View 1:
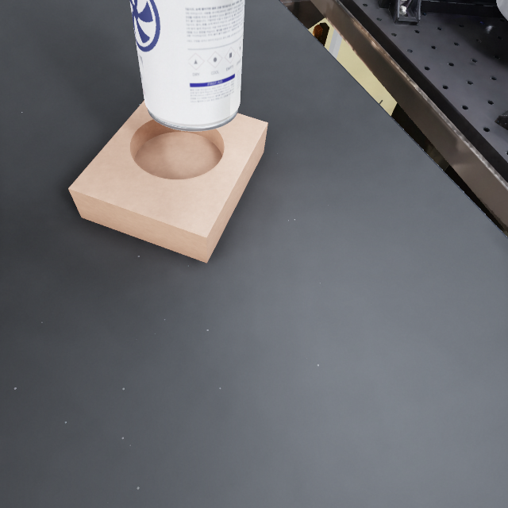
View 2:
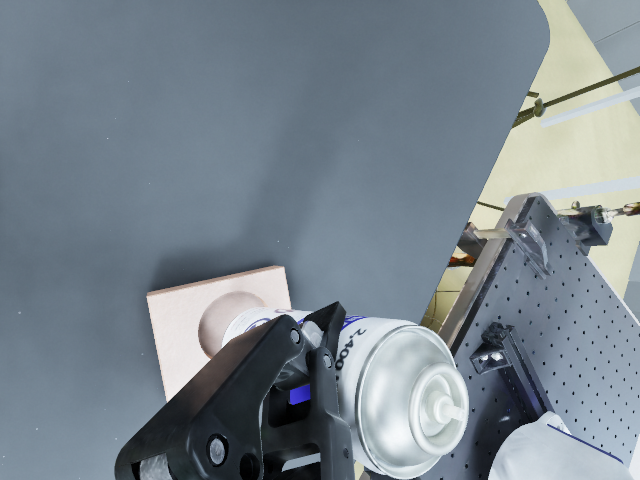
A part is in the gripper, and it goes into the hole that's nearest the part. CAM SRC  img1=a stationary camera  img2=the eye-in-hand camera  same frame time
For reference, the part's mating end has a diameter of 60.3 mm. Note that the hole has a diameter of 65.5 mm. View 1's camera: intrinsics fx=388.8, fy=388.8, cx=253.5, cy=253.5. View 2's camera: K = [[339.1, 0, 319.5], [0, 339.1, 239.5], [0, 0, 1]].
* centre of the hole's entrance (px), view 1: [177, 145]
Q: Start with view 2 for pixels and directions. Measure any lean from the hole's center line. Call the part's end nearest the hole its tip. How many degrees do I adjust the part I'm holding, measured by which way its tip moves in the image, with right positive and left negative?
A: 7°
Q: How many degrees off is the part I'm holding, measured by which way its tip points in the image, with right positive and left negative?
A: -7°
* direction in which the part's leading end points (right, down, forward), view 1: [-0.07, 0.66, 0.75]
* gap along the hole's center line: 29 mm
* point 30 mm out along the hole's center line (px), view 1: [174, 109]
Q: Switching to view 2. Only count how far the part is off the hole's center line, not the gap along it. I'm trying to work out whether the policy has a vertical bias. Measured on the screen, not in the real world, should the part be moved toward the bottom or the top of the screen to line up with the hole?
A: Top
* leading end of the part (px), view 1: [193, 107]
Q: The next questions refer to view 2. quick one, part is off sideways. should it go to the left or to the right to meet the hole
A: to the left
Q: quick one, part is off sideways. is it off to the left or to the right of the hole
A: to the right
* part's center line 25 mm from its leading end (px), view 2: [269, 348]
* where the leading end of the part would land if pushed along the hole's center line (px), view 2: [248, 336]
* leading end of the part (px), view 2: [256, 344]
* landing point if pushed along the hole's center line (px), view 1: [194, 142]
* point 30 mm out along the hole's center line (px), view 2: [245, 336]
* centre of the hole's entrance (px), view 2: [237, 328]
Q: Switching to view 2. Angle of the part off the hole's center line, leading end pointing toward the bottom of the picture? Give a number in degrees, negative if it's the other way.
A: 5
